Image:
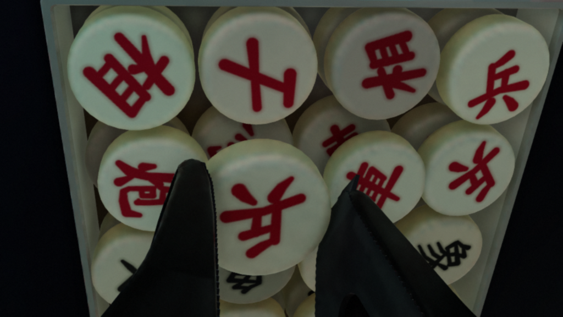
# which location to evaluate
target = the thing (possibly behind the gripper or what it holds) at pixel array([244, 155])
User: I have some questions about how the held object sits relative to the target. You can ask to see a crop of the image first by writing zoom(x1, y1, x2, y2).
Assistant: zoom(60, 7, 370, 317)
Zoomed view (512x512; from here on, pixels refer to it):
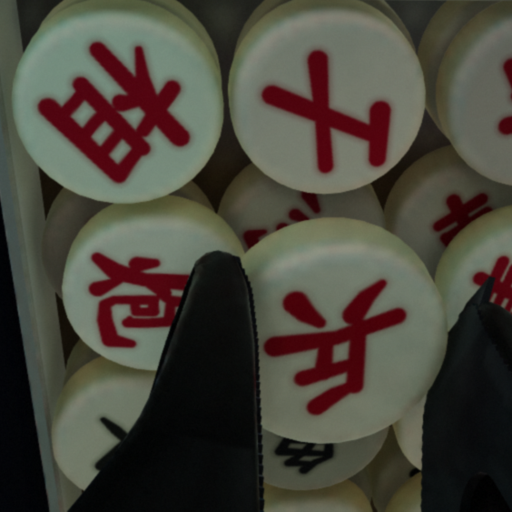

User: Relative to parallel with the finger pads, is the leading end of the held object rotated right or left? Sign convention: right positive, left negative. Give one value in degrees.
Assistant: -1

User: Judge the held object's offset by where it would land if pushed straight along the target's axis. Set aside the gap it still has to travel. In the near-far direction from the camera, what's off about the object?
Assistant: It's too near the camera.

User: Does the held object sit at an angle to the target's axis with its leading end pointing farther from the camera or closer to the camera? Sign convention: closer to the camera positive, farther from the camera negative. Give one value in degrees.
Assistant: -4
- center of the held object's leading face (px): x=325, y=313
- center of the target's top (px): x=304, y=245
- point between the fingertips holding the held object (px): x=344, y=314
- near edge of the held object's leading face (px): x=301, y=216
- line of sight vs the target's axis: 29°
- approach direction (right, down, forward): [-0.17, -0.48, 0.86]
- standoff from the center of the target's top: 31.9 mm
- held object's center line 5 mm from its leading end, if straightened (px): x=331, y=337
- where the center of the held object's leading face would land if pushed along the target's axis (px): x=296, y=198
